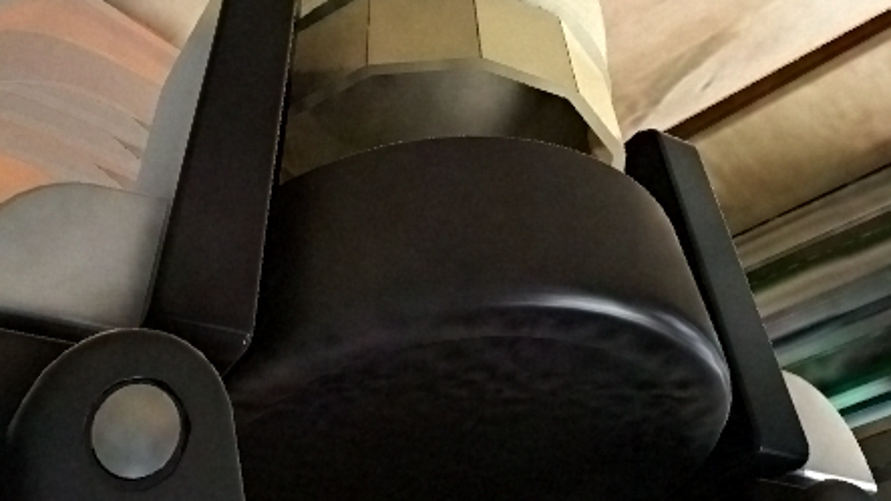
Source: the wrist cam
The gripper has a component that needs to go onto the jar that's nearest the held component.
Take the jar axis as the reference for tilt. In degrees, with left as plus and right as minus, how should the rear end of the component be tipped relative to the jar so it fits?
+3°
